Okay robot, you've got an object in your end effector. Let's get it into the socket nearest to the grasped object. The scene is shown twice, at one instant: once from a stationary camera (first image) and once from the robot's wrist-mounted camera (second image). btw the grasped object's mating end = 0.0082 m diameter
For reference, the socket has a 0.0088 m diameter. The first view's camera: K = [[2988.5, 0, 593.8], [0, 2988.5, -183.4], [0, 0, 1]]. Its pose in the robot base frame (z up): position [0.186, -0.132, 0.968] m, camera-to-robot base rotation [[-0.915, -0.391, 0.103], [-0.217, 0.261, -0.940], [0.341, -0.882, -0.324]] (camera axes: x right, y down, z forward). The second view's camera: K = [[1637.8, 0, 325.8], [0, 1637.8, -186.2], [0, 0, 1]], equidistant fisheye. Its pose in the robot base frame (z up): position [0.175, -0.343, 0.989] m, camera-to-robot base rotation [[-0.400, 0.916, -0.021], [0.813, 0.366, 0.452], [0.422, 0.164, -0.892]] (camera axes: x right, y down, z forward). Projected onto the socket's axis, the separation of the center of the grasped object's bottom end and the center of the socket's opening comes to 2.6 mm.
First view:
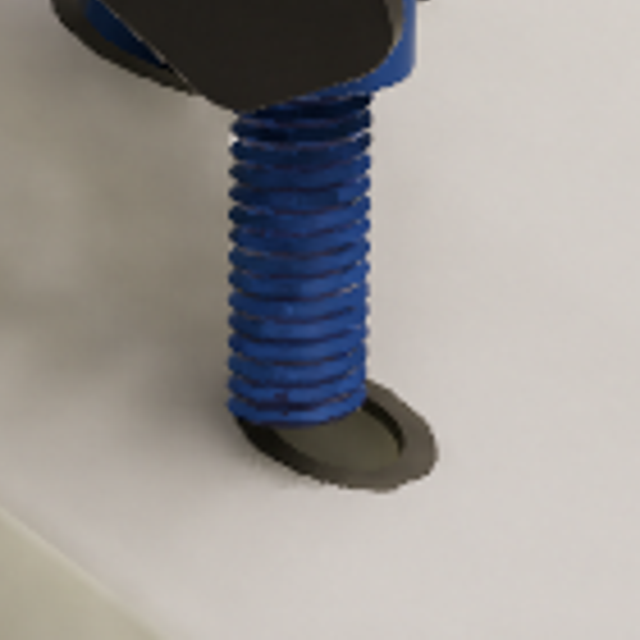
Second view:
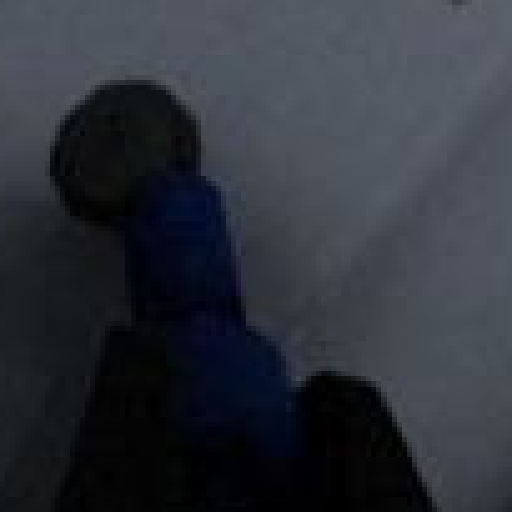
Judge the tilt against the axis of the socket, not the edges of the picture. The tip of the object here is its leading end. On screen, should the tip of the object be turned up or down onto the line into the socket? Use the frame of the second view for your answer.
down
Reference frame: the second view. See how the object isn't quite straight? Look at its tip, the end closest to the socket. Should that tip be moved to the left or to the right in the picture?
Left
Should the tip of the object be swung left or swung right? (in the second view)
It should be swung left.
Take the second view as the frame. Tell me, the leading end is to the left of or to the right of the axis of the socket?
Right
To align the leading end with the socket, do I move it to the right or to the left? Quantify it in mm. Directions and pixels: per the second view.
2.7 mm left
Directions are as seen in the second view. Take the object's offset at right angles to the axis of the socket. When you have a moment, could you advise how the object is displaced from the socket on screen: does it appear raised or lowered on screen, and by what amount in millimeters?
Lowered, 3.6 mm
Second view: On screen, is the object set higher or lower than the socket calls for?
lower
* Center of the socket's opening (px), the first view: (335, 424)
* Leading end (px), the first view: (296, 404)
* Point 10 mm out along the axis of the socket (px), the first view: (388, 285)
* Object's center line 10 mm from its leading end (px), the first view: (299, 240)
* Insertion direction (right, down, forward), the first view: [-0.34, 0.88, 0.32]
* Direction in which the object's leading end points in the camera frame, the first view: [-0.03, 0.99, 0.16]
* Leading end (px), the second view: (171, 206)
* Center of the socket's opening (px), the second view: (126, 158)
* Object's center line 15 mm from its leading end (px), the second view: (190, 333)
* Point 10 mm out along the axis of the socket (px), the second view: (169, 205)
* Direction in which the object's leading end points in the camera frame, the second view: [-0.17, -0.42, 0.89]
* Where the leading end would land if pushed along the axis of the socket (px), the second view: (160, 194)
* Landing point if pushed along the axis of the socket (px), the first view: (283, 441)
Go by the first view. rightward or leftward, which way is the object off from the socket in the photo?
leftward
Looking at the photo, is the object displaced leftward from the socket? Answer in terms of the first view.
Yes
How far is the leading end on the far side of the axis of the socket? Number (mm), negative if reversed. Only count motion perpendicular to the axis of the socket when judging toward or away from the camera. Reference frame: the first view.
-3.7
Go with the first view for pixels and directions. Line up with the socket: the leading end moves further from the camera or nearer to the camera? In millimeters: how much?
3.7 mm further
